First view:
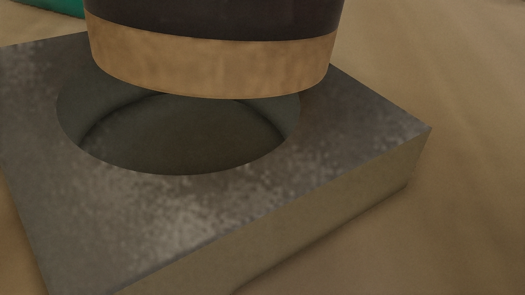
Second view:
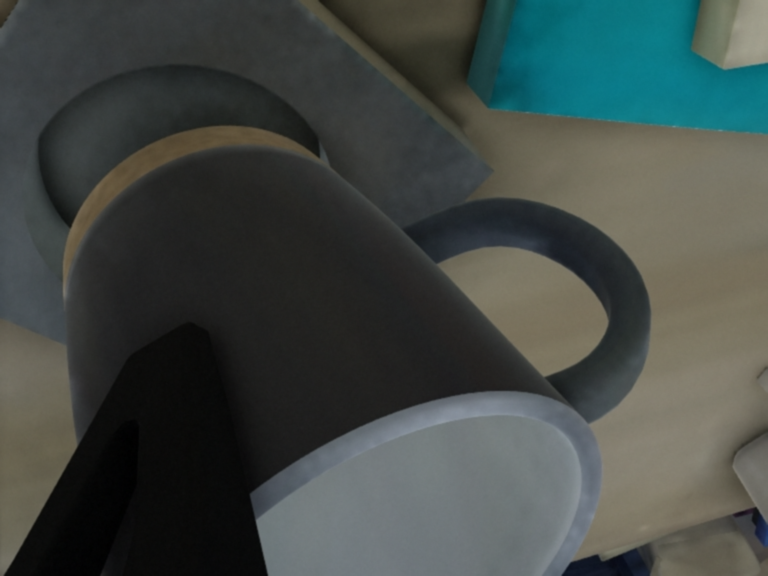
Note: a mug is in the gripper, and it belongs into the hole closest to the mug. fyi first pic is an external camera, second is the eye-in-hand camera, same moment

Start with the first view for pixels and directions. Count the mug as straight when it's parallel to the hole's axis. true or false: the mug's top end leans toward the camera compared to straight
false
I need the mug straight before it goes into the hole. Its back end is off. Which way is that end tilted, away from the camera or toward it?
Away from the camera.
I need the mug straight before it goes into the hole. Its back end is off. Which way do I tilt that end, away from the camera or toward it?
Toward the camera.
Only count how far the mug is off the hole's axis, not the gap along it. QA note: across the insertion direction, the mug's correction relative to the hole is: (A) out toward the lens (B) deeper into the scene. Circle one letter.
A
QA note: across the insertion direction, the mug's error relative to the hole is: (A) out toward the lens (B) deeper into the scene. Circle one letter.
B
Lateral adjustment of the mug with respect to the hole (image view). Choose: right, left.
Left
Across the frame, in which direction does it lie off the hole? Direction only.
right
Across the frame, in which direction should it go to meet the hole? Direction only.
left
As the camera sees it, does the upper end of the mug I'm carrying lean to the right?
Yes
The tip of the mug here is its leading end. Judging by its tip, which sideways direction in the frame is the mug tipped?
Left
